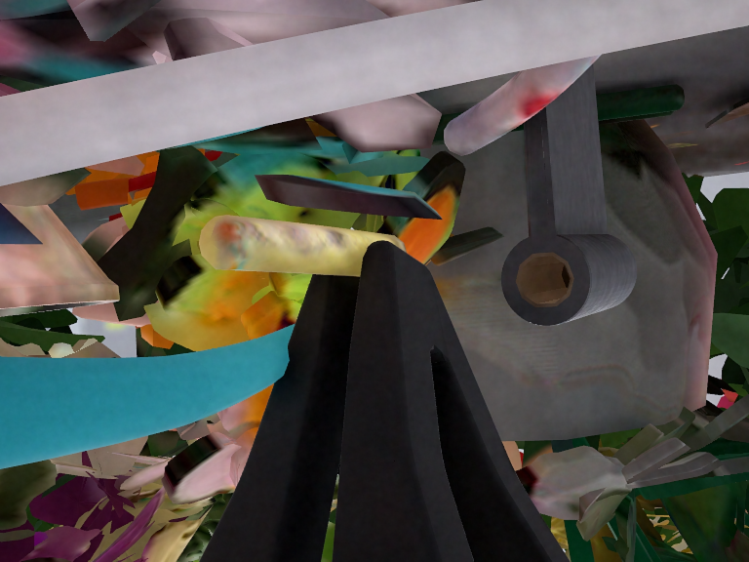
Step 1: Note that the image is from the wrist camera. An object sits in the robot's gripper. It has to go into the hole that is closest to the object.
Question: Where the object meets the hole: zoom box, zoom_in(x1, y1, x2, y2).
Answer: zoom_in(200, 70, 650, 520)
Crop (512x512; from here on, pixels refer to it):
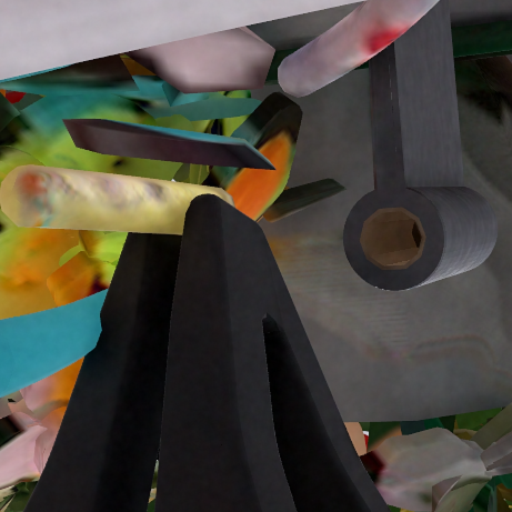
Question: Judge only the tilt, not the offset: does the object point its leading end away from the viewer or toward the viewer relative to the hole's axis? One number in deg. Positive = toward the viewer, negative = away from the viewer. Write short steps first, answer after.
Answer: Leading end at [223, 213]
30 mm back along its center line: [56, 198]
If it were straight, that would be at [86, 221]
The difference has a component of 30.2 px away from the viewer
At about 7.88 px/mm, that's 30.2 / 7.88 = 3.8 mm
Its tail end leans asin(3.8 / 30) = 7° that way, so its leading end points toward the viewer
Answer: +7
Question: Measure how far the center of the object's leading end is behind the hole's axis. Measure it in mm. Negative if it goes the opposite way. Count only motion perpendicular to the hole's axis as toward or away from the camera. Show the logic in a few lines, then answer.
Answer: Leading end at [223, 213], hole at [392, 238]
Gap along the axis ≈ 12.7 mm
Pushed straight in, it lands at [266, 210]
Its miss has a component of 122.6 px away from the viewer
Scale that way ≈ 6.91 px/mm
Offset = 122.6 / 6.91 = 17.7 mm
Answer: +17.7
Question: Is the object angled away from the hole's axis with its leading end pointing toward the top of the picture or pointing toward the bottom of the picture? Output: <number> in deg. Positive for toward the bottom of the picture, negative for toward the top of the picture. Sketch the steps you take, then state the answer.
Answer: Leading end at [223, 213]
30 mm back along its center line: [56, 198]
If it were straight, that would be at [86, 221]
The difference has a component of 26.1 px toward the top of the picture
At about 9.74 px/mm, that's 26.1 / 9.74 = 2.7 mm
Its tail end leans asin(2.7 / 30) = 5° that way, so its leading end points toward the bottom of the picture
Answer: +5
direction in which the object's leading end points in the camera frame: [0.60, 0.03, 0.80]
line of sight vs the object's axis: 36 deg
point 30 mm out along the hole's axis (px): [301, 253]
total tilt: 9 deg
